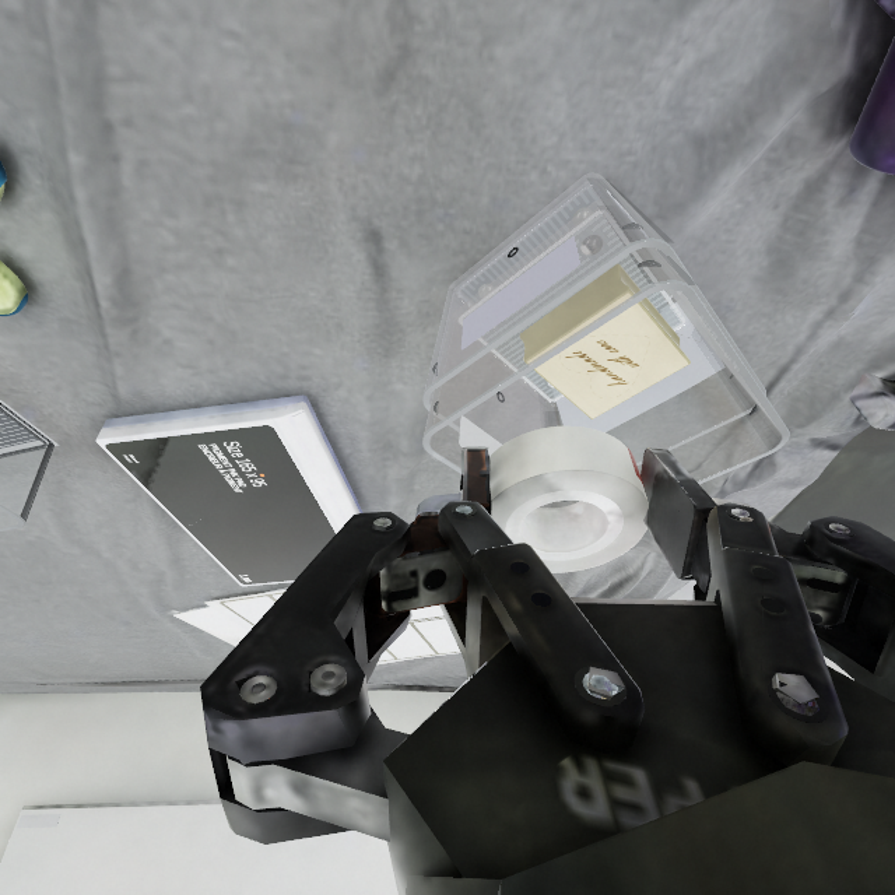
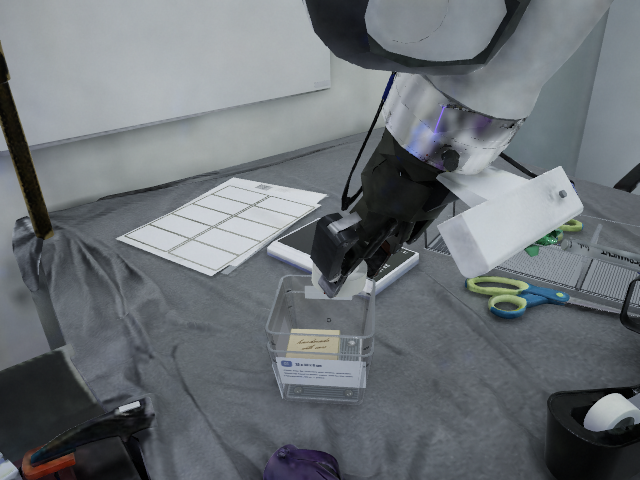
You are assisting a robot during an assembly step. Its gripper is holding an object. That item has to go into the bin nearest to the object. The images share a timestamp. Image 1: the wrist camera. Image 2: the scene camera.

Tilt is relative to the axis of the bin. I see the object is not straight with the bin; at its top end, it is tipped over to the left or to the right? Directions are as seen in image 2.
It is tipped to the right.
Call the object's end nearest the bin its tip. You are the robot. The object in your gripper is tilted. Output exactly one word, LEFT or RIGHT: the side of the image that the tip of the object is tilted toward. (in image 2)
LEFT
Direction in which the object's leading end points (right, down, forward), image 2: [-0.06, 0.85, 0.52]
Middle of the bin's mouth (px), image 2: (323, 303)
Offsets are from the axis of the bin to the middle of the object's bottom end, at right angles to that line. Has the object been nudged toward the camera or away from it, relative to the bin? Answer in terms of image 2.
Away from it
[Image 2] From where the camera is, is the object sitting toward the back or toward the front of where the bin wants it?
back
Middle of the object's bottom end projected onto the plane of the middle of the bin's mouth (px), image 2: (338, 294)
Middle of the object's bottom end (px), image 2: (338, 280)
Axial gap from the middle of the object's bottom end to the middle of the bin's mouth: 16.1 mm
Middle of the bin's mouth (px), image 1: (607, 442)
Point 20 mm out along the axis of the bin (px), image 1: (620, 488)
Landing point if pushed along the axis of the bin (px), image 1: (548, 446)
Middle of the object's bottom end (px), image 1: (555, 482)
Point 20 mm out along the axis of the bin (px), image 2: (323, 286)
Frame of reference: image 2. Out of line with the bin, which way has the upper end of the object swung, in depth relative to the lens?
Toward the lens
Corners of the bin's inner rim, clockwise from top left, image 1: (419, 442), (674, 278), (788, 443), (568, 537)
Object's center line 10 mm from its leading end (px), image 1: (559, 505)
